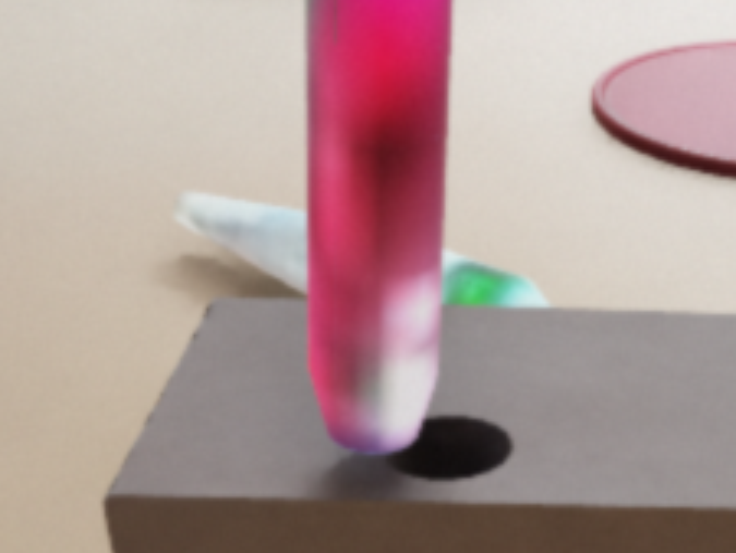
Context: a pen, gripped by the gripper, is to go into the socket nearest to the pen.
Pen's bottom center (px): (372, 430)
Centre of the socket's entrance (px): (447, 447)
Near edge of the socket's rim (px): (451, 480)
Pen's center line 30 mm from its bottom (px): (378, 106)
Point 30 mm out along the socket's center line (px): (429, 128)
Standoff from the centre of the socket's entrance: 2.7 mm
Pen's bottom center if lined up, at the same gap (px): (446, 421)
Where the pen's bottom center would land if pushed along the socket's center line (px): (375, 456)
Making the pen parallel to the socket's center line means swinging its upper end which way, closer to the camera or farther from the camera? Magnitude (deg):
Farther, 2 degrees
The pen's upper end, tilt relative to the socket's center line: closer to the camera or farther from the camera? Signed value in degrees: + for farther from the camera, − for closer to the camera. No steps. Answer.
-2
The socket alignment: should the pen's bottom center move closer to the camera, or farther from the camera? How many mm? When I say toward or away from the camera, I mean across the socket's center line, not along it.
Farther, 0.9 mm
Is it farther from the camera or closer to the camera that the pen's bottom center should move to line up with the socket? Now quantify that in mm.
Farther, 0.9 mm
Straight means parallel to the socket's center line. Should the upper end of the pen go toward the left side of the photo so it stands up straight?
Yes
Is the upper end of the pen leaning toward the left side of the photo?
No
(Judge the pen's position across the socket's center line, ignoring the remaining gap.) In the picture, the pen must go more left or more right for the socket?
More right
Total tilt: 5 degrees
